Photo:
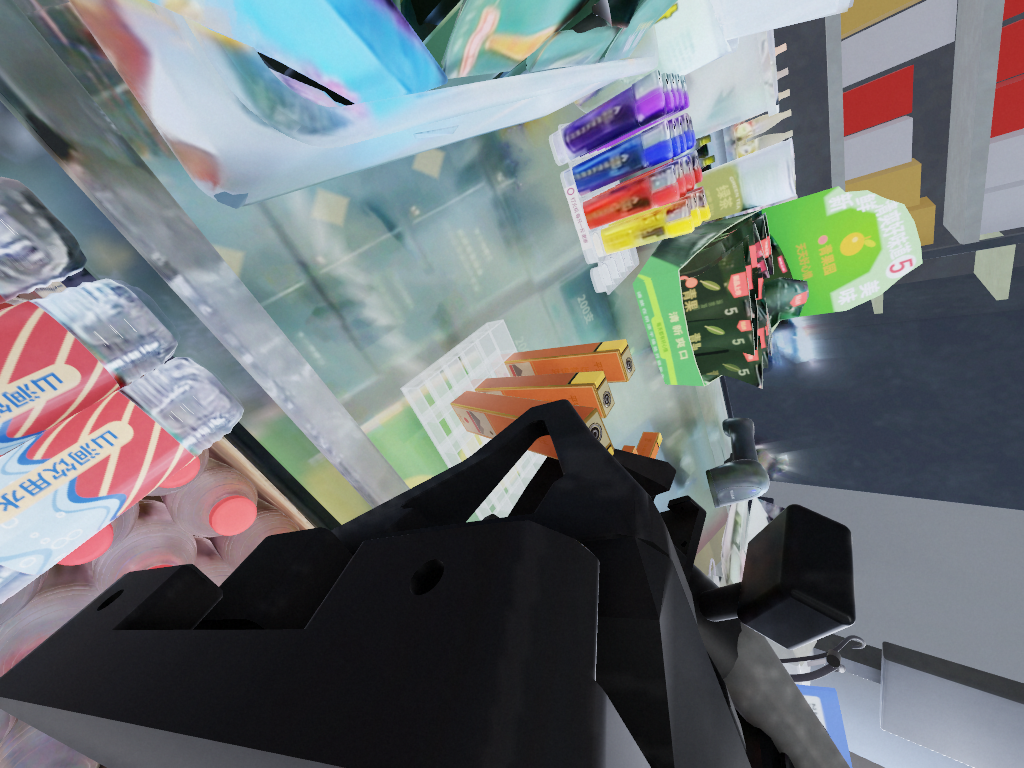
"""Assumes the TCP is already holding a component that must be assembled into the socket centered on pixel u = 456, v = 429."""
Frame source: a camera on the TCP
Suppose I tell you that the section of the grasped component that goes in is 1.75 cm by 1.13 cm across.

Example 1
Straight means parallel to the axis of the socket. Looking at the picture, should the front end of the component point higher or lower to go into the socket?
lower

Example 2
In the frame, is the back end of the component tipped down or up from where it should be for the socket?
down

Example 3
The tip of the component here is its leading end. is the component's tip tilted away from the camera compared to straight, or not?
yes

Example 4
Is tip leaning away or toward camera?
away

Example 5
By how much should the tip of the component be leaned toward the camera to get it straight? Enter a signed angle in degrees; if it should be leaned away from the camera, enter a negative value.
11°

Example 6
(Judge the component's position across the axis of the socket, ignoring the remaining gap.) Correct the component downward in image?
Yes
